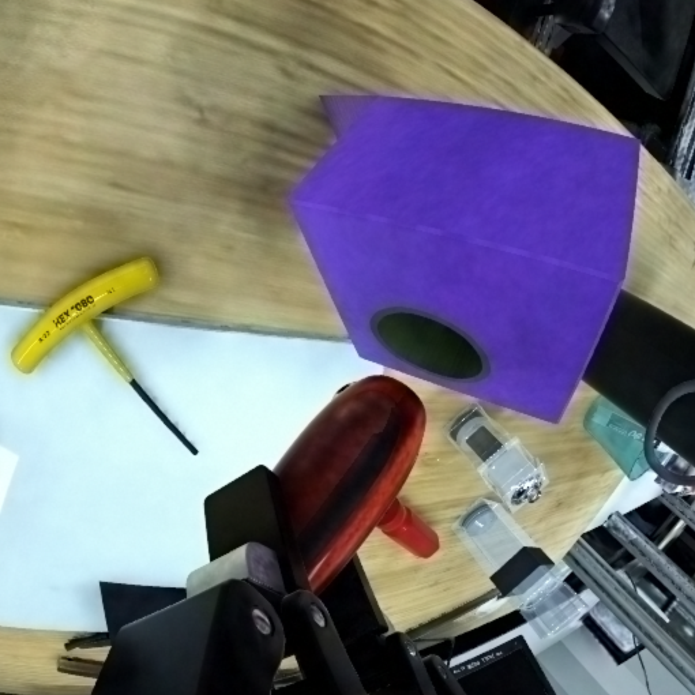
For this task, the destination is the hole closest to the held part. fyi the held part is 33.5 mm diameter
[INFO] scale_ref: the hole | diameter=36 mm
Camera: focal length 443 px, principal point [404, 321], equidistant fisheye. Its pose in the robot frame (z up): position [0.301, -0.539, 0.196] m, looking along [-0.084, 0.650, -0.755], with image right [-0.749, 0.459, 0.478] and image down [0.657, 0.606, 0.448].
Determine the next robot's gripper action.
Tilt the held part's rear end 9 degrees to the right and 6 degrees further from the camera, pivoting on its leading end. Move the held part 1.9 mm to the right and 6.2 mm nearer to the camera. Then slide it straight in.

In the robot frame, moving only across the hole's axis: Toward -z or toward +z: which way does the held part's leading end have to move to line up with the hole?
+z

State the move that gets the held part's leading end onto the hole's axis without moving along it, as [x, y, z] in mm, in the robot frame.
[-2.7, -3.6, 4.7]

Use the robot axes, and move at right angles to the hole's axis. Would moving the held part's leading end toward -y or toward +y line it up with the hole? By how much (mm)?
3.6 mm -y

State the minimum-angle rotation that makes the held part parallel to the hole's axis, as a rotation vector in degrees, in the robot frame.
[-5, -3, 9]

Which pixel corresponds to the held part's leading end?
[401, 390]

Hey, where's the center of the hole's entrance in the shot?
[428, 348]

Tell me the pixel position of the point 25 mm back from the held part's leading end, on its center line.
[356, 453]

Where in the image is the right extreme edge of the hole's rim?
[480, 372]

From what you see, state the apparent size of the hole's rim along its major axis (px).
114

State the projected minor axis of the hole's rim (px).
49

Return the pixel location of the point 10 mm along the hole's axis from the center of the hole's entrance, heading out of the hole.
[416, 374]

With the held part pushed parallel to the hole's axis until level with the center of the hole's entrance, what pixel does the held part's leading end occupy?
[420, 352]

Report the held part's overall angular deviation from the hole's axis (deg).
10
